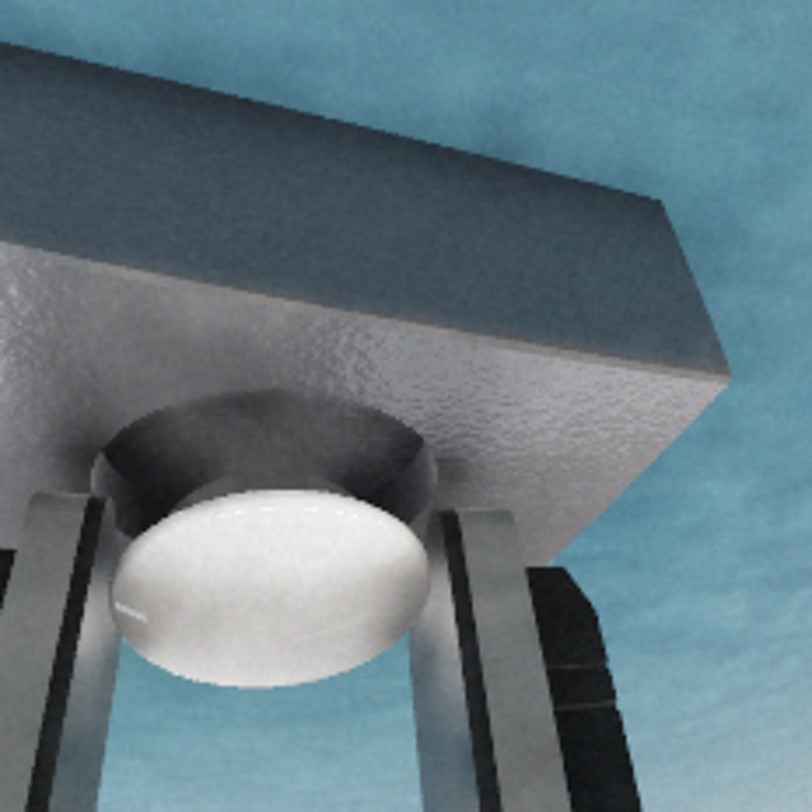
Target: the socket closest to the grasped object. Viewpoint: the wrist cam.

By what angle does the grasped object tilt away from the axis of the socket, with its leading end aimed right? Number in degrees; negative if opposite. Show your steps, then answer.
Leading end at (265, 539)
10 mm back along its center line: (273, 625)
If it were straight, that would be at (268, 636)
The difference has a component of 6.0 px right
At about 11.47 px/mm, that's 6.0 / 11.47 = 0.5 mm
Its rear end leans asin(0.5 / 10) = 3° that way, so its leading end points left
Answer: -3

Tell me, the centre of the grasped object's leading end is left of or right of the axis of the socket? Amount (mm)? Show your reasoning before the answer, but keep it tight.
Leading end at (265, 539), socket at (264, 492)
Gap along the axis ≈ 4.8 mm
Pushed straight in, it lands at (263, 495)
Its miss has a component of 0.8 px left
Scale that way ≈ 10.46 px/mm
Offset = 0.8 / 10.46 = 0.1 mm
Answer: left, 0.1 mm

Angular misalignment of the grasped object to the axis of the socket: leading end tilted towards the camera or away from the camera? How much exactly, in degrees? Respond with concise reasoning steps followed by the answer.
Leading end at (265, 539)
10 mm back along its center line: (273, 625)
If it were straight, that would be at (268, 636)
The difference has a component of 8.1 px towards the camera
At about 4.43 px/mm, that's 8.1 / 4.43 = 1.8 mm
Its rear end leans asin(1.8 / 10) = 10° that way, so its leading end points away from the camera
Answer: away, 10°

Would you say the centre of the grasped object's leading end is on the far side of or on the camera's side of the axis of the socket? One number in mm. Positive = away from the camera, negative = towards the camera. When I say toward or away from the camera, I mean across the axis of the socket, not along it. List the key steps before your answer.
Leading end at (265, 539), socket at (264, 492)
Gap along the axis ≈ 4.8 mm
Pushed straight in, it lands at (263, 495)
Its miss has a component of 3.2 px away from the camera
Scale that way ≈ 5.32 px/mm
Offset = 3.2 / 5.32 = 0.6 mm
Answer: 0.6
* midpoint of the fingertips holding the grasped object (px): (266, 616)
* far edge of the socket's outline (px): (266, 569)
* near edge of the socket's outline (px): (261, 390)
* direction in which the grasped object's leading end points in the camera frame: [-0.09, -0.51, 0.86]
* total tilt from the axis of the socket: 11°
